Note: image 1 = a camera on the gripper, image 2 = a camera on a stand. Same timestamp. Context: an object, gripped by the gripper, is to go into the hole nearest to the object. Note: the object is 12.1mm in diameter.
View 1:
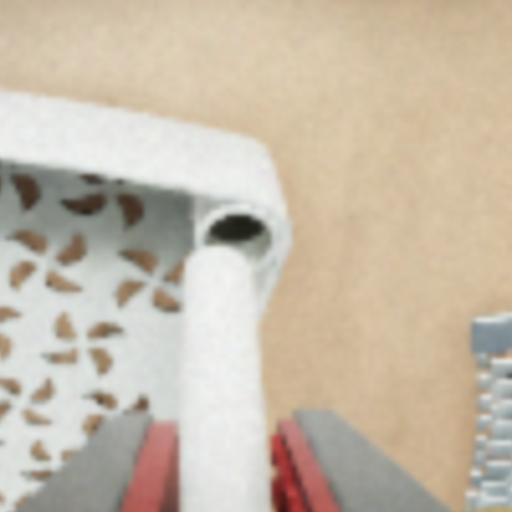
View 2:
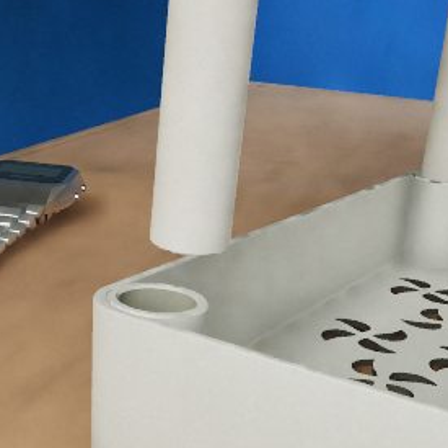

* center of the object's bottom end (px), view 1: (217,274)
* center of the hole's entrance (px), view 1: (238,242)
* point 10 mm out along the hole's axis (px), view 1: (241,273)
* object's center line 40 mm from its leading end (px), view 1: (222,421)
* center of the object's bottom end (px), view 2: (189,242)
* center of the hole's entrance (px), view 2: (157,298)
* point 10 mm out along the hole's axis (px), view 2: (162,236)
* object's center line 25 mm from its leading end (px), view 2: (206,75)
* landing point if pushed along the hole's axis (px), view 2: (184,302)
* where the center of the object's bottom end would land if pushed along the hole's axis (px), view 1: (215,244)
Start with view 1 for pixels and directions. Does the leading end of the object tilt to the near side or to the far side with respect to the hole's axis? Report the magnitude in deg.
far side, 4°
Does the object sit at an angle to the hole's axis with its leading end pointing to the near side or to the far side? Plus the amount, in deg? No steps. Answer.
far side, 4°
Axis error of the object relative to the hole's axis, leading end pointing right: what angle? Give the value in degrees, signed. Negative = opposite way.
+1
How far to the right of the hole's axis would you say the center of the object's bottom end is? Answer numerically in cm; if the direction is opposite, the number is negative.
-0.42
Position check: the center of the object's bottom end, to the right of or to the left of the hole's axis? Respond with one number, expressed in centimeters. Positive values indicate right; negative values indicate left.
-0.42
